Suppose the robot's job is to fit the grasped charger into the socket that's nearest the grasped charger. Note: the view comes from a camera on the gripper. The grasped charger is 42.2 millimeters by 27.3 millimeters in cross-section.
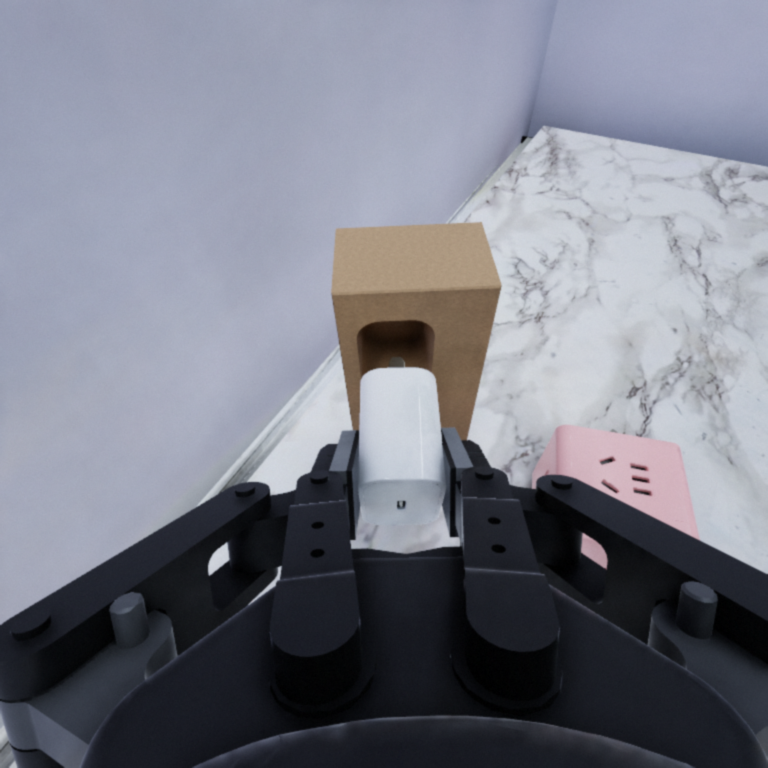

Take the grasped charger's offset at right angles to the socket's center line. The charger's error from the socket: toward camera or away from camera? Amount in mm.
Toward camera, 3.1 mm.
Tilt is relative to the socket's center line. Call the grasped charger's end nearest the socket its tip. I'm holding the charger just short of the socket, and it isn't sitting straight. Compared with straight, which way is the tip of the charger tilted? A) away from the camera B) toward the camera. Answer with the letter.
B
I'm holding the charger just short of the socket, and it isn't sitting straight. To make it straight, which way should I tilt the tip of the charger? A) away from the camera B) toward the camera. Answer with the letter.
A
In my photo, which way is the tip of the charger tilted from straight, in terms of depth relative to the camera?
Toward the camera
